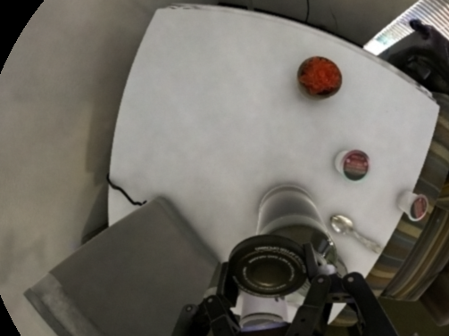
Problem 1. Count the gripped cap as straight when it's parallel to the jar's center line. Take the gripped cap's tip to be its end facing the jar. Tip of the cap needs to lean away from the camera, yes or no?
Yes
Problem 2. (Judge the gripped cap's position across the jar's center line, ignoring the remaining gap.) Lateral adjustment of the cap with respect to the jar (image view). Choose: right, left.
Right
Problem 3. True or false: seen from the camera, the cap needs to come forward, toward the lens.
False
